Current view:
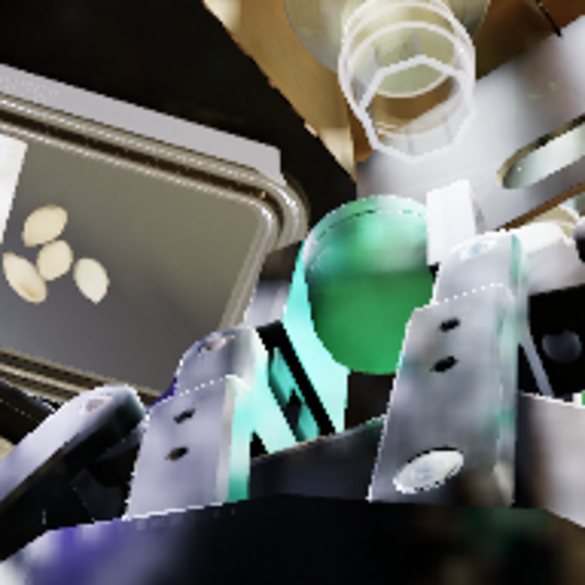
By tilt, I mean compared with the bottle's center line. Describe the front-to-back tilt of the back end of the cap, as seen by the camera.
Leaning away from the camera
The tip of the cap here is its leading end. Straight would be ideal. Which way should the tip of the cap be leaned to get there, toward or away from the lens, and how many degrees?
Away from the lens, 12°
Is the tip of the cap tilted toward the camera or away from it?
toward
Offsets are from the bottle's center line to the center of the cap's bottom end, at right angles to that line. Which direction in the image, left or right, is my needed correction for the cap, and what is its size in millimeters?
Right, 11.3 mm
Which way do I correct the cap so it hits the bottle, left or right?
right
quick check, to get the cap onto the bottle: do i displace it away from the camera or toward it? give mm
toward the camera, 18.8 mm
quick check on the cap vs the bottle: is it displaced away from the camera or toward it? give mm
away from the camera, 18.8 mm
